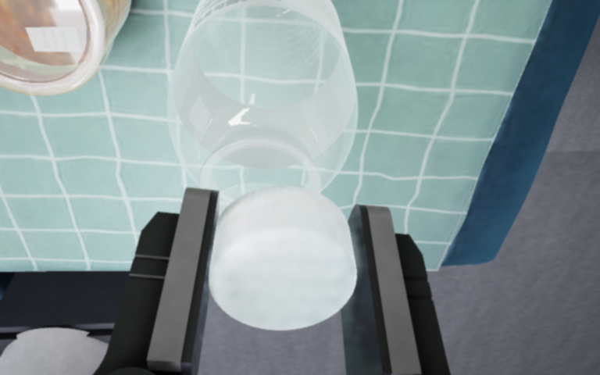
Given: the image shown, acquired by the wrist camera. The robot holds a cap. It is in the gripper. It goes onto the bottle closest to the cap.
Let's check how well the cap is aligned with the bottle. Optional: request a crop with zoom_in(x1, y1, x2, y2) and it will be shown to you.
zoom_in(140, 60, 420, 340)
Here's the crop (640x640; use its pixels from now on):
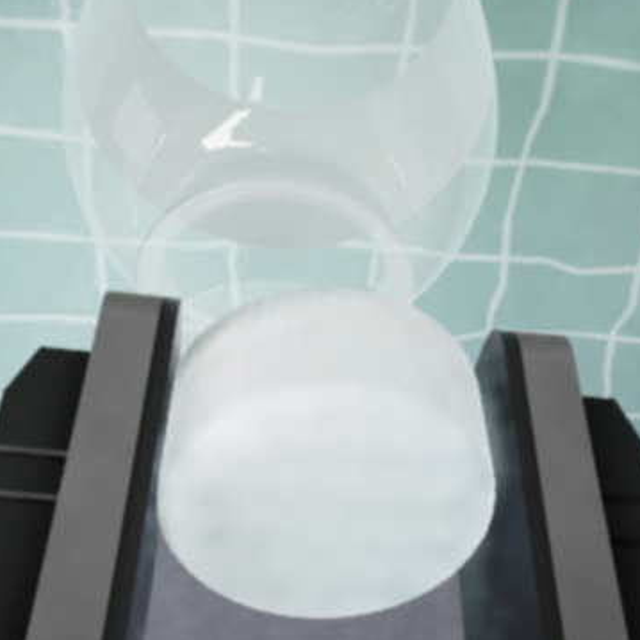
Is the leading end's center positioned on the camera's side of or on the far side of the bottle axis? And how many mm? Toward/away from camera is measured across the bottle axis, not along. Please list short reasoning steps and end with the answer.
Leading end at (324, 410), bottle at (271, 379)
Gap along the axis ≈ 5.1 mm
Pushed straight on, it lands at (324, 373)
Its miss has a component of 6.3 px towards the camera
Scale that way ≈ 6.99 px/mm
Offset = 6.3 / 6.99 = 0.9 mm
Final answer: 0.9 mm to the camera's side
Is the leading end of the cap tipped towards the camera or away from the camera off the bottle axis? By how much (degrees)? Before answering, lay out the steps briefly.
Leading end at (324, 410)
10 mm back along its center line: (326, 486)
If it were straight, that would be at (324, 491)
The difference has a component of 5.1 px towards the camera
At about 7.1 px/mm, that's 5.1 / 7.1 = 0.7 mm
Its rear end leans asin(0.7 / 10) = 4° that way, so its leading end points away from the camera
Final answer: 4° away
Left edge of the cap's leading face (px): (167, 409)
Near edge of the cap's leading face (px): (329, 284)
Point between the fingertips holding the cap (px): (328, 423)
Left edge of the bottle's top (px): (141, 377)
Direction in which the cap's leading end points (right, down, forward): [-0.05, -0.59, 0.81]
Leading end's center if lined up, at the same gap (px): (269, 416)
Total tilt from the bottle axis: 4°
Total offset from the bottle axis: 5.4 mm
